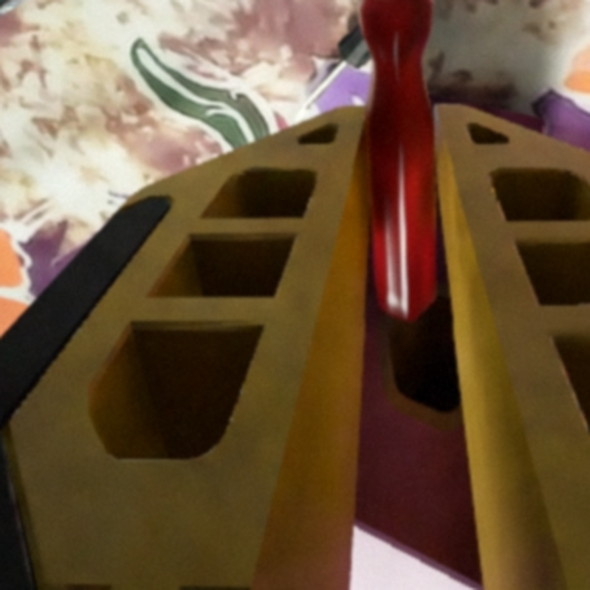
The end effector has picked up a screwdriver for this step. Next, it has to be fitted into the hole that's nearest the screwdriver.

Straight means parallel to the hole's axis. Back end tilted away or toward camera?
away
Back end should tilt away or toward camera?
toward
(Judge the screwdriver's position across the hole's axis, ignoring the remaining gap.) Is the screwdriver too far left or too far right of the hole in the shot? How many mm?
Left, 4 mm
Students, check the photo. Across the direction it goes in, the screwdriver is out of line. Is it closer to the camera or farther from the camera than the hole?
Farther
